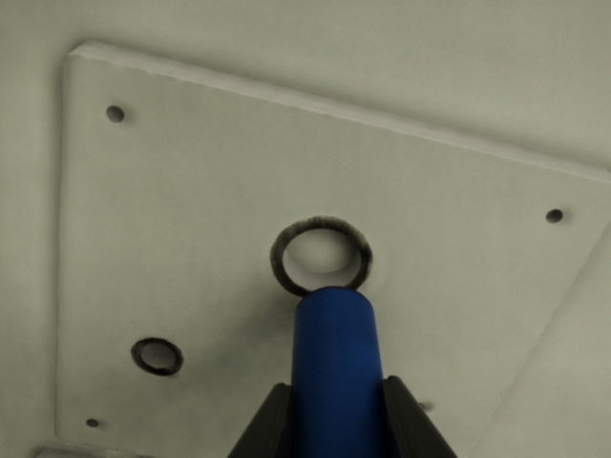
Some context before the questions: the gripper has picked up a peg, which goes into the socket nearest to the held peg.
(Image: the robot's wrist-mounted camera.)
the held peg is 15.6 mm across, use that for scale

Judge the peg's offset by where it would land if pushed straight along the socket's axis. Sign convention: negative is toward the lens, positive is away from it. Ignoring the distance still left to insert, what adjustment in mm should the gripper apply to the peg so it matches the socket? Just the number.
-2

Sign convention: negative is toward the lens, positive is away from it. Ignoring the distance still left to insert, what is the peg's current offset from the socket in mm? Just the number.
2

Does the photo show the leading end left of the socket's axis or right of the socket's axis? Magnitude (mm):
Right, 2 mm

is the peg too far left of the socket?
no
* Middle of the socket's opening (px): (321, 262)
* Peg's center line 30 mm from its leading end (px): (339, 443)
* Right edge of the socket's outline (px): (361, 261)
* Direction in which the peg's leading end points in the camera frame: [0.01, -0.51, 0.86]
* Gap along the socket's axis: 16 mm
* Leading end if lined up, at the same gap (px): (321, 310)
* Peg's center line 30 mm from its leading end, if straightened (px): (337, 445)
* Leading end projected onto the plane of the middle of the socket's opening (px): (332, 267)
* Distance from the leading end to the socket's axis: 3 mm
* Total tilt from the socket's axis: 1°
